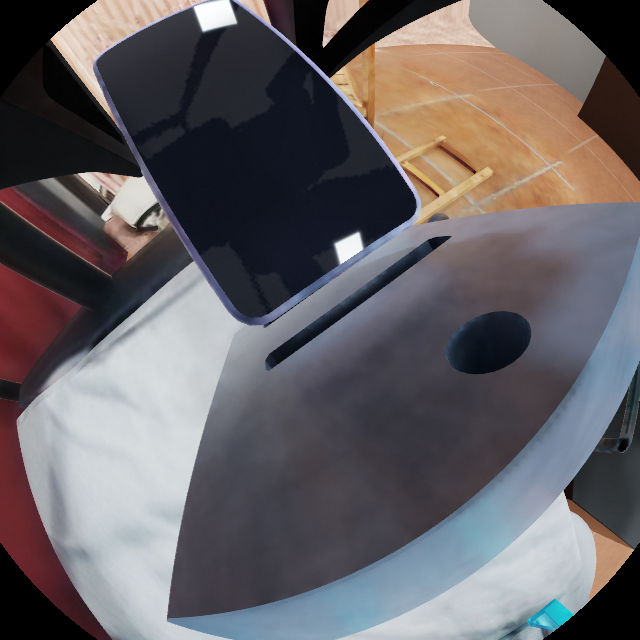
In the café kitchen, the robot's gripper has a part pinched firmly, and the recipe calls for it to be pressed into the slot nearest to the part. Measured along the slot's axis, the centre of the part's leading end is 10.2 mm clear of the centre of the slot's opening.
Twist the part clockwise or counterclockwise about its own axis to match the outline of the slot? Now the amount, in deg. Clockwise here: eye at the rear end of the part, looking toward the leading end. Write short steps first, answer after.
Across its leading end, its midline runs from (261, 327) to (415, 222)
Matched to the slot, that would run from (261, 327) to (418, 221)
So it's rolled about 3° counterclockwise
Answer: clockwise, 3°

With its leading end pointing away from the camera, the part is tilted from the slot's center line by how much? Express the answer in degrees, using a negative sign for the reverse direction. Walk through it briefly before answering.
If it were straight, the part would be seen about 79° from end-on
It's seen about 85° from end-on
Its rear end leans 85 - 79 = 6° away from the camera, so its leading end points towards the camera
Answer: -6

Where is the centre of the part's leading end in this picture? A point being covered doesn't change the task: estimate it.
(345, 268)

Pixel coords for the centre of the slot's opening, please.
(361, 294)

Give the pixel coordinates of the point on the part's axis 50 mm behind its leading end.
(263, 150)

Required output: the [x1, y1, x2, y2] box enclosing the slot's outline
[264, 235, 453, 372]

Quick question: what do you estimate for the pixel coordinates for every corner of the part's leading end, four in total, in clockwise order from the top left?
(261, 325), (408, 225), (424, 218), (260, 330)

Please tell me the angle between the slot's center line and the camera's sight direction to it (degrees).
73°

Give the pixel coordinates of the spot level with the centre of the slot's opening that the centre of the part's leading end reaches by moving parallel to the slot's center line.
(361, 293)

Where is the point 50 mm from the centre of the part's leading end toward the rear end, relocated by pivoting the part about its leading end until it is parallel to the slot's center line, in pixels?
(261, 145)
